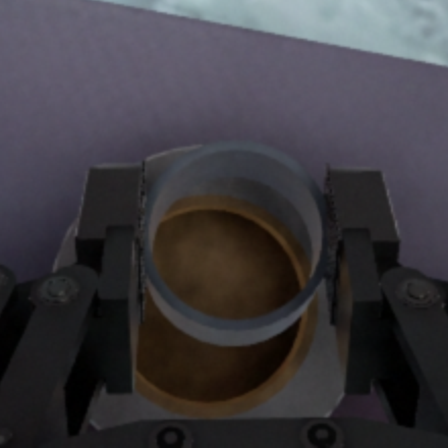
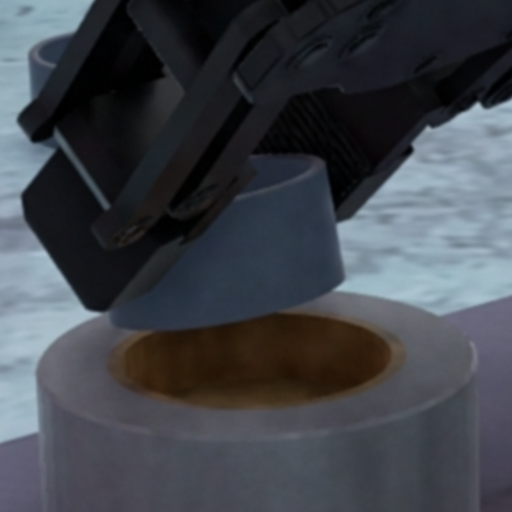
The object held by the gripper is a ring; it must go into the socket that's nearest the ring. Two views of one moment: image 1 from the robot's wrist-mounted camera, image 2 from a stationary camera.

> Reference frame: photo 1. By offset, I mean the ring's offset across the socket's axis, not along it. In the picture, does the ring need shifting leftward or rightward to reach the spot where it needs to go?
It needs shifting leftward.
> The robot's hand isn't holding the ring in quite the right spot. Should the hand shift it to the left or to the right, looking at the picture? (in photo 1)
It should shift it to the left.
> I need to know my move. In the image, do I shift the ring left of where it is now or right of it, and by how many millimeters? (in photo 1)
Left of it, 4 mm
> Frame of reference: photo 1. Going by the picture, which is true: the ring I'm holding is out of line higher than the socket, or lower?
higher
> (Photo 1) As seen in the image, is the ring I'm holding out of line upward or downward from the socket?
upward
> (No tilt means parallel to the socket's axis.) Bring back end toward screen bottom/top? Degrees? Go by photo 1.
Toward screen bottom, 11°
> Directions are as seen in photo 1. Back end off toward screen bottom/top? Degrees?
Toward screen top, 11°
